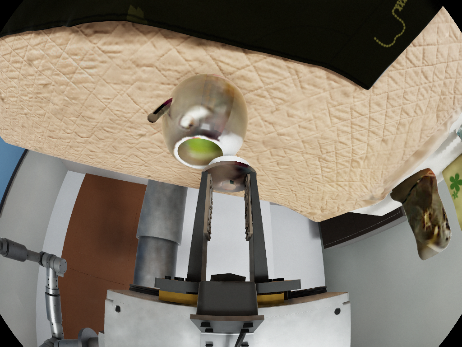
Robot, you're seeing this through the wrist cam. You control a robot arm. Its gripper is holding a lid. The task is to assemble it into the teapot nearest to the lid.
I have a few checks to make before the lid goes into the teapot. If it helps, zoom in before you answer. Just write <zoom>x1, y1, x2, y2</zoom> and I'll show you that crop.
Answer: <zoom>140, 80, 310, 250</zoom>
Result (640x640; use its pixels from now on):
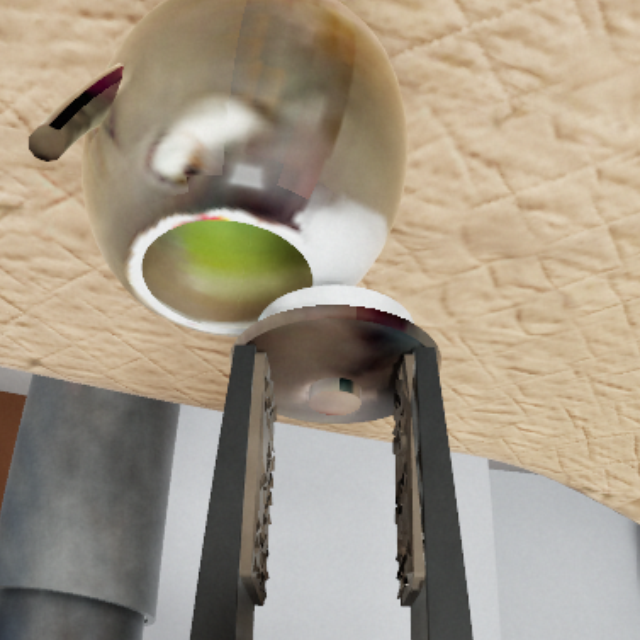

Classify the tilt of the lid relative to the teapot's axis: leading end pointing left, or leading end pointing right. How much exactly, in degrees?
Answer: 0 deg

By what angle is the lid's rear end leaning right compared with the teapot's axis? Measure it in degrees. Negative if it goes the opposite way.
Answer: 0

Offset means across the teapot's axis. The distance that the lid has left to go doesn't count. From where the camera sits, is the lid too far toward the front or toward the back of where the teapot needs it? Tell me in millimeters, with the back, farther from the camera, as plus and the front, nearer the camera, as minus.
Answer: +2.4 mm

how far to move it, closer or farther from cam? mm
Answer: closer, 2.4 mm

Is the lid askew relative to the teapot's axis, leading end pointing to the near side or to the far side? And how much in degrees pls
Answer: 0 deg
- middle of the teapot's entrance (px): (226,279)
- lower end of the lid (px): (335,333)
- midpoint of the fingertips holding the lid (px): (335,383)
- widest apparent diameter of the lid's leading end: 158 px
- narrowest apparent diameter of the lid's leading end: 88 px
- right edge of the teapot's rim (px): (313,285)
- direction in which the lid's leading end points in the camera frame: [0.01, -0.85, 0.53]
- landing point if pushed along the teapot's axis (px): (336,294)
